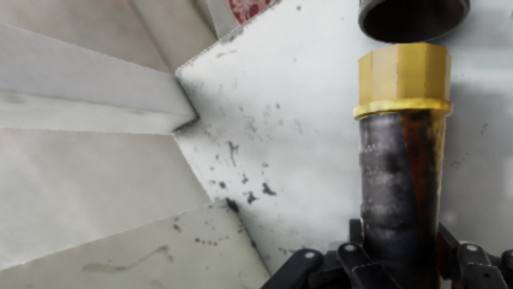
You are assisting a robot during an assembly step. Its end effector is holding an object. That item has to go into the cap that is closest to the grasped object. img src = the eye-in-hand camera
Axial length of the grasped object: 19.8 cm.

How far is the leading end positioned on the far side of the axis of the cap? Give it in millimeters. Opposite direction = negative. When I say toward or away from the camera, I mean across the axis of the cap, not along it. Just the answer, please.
-1
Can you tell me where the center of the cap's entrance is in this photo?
[411, 22]
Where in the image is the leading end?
[402, 62]
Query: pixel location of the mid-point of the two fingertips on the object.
[392, 231]
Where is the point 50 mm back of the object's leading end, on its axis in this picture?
[400, 163]
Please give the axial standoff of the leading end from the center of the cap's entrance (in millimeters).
18 mm
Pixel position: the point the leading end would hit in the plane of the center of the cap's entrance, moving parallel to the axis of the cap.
[403, 21]
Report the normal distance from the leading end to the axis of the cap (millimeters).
4 mm
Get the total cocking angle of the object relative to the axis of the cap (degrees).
1°
